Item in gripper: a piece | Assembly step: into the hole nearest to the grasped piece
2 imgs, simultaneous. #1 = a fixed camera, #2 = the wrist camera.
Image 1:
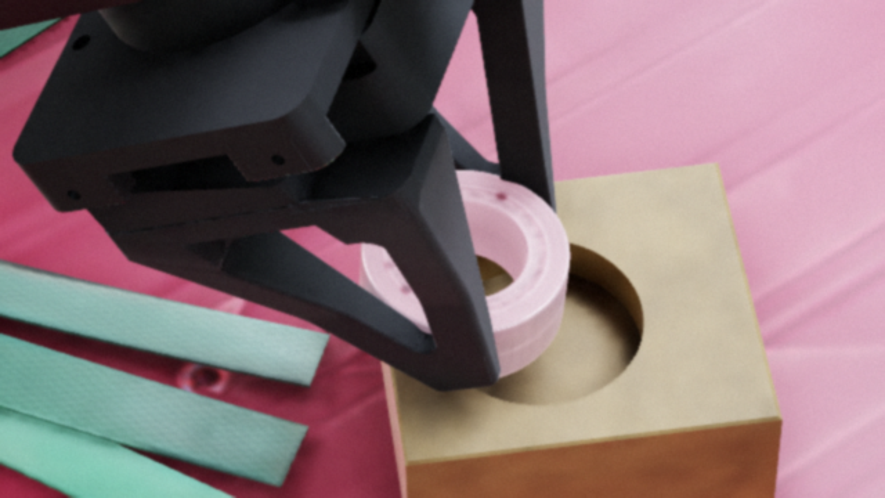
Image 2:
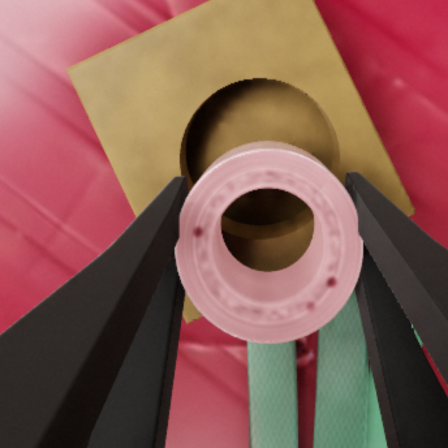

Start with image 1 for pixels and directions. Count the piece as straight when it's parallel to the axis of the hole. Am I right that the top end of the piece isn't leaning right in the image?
No
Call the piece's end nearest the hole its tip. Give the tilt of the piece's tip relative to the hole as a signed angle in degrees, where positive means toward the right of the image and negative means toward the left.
-4°
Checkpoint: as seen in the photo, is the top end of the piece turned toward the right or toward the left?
right
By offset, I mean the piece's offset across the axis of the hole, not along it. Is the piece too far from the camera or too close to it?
Too far from the camera, by 3.0 mm.
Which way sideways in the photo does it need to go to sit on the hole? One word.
right
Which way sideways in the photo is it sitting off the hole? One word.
left
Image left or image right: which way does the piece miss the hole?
Image left
